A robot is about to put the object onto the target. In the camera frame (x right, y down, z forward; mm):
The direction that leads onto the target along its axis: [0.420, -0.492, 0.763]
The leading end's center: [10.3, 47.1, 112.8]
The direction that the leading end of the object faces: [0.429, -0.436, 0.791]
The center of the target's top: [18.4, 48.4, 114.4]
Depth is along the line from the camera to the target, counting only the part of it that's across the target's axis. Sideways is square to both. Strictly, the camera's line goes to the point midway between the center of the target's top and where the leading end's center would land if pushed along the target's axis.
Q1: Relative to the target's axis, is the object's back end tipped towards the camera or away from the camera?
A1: towards
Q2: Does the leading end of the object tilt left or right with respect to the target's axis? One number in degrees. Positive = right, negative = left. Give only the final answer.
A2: 1
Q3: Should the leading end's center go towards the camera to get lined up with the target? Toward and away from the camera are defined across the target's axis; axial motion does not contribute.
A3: no
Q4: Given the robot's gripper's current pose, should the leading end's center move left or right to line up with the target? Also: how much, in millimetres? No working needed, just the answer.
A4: right, 7.3 mm
